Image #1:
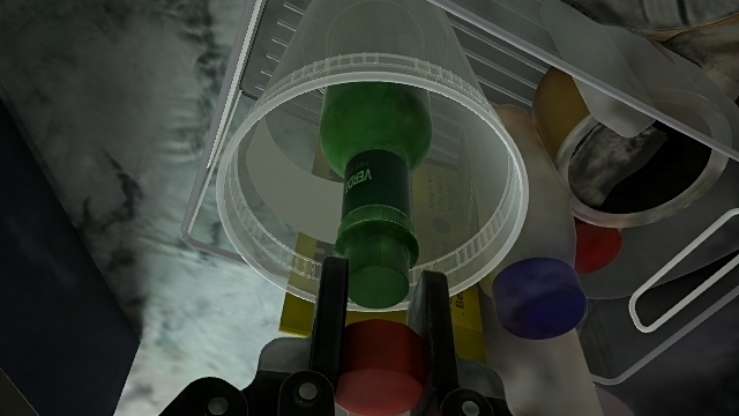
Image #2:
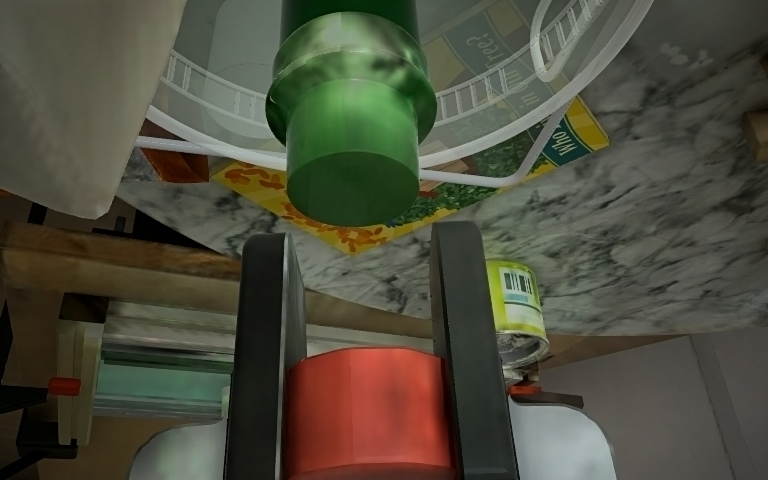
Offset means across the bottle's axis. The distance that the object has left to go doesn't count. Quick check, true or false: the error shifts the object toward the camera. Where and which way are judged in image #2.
False

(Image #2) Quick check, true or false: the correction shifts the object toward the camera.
True

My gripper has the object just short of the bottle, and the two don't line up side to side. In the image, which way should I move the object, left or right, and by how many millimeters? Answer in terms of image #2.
Left, 1 mm

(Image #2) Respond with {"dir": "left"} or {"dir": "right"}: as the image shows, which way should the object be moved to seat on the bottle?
{"dir": "left"}
